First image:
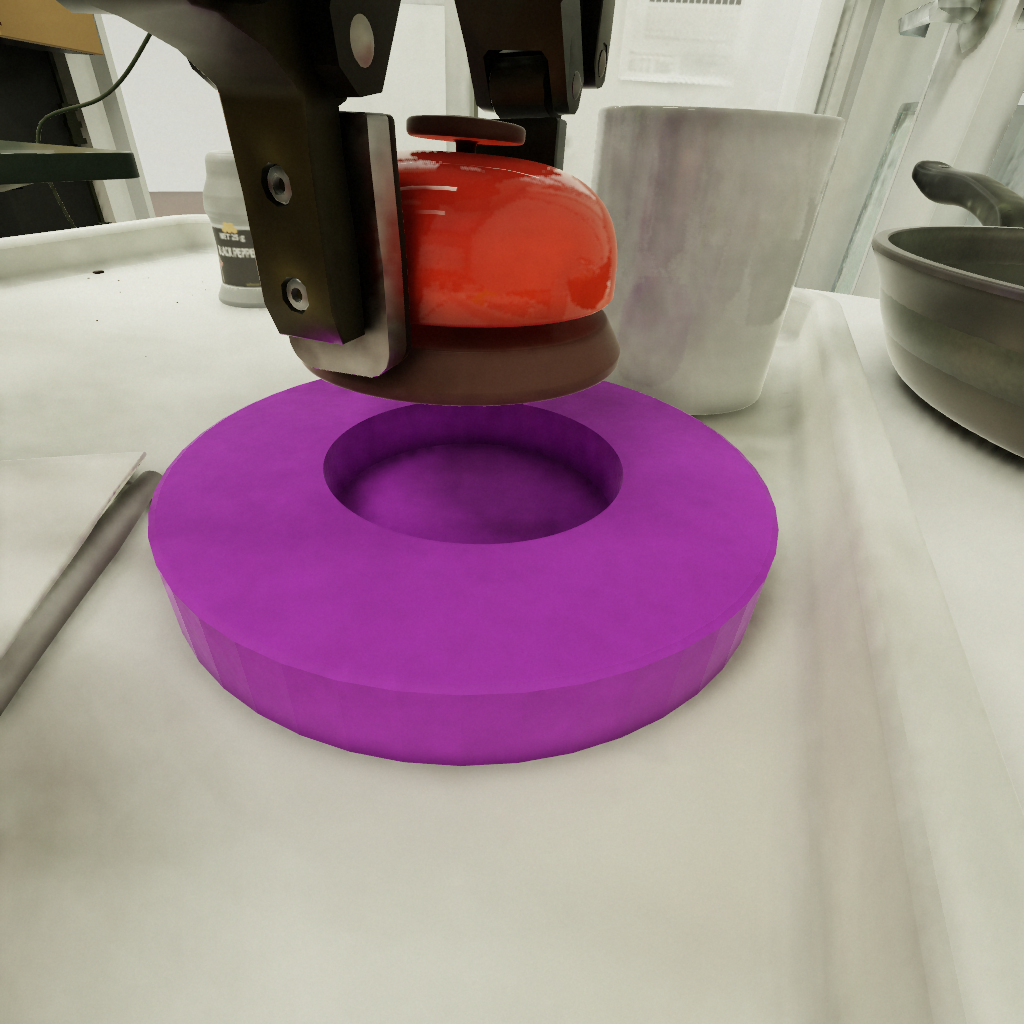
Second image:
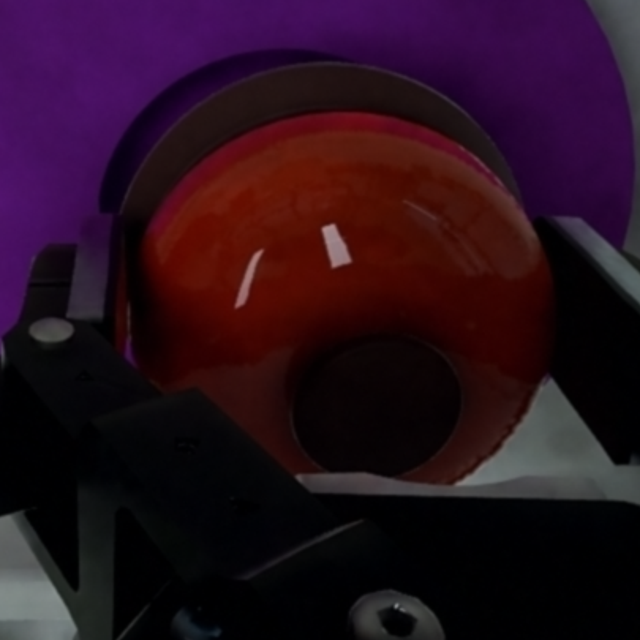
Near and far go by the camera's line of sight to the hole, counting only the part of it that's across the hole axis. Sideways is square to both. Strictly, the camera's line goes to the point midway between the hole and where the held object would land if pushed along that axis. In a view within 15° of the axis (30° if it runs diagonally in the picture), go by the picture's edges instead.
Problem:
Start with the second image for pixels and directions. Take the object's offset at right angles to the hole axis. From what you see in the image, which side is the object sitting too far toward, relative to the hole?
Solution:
The right
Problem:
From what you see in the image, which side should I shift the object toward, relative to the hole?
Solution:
The left
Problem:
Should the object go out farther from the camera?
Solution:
Yes
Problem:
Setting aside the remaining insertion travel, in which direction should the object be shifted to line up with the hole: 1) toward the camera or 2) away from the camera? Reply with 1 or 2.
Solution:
2
